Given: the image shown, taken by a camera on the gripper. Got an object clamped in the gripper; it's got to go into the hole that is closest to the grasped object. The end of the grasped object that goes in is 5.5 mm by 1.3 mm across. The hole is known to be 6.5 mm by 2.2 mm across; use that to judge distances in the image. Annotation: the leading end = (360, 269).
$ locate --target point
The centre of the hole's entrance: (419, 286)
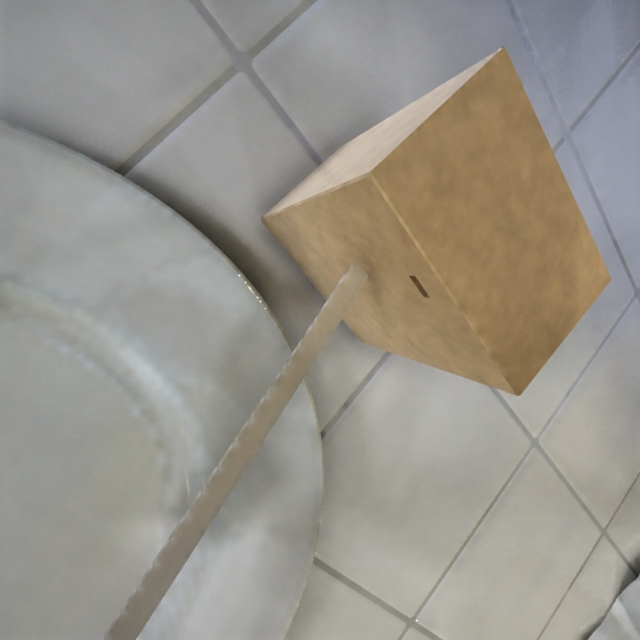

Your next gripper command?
Swing the object's tail end 11° to the left and 5° away from the viewer, pivoting on its leading end. Shift the object 12.3 mm to the right and 7.9 mm toward the viewer. Then guide it straight in.
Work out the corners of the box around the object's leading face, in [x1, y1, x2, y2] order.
[351, 261, 369, 276]
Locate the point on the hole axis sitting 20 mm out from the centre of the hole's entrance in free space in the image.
(357, 353)
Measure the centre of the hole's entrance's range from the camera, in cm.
8.9 cm
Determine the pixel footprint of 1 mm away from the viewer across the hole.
2.1
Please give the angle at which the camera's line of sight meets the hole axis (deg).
65
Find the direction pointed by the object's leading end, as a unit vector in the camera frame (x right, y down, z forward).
[0.53, -0.79, 0.31]
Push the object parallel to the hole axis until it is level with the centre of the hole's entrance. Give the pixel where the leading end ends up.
(369, 260)
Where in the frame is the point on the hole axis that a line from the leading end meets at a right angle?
(410, 296)
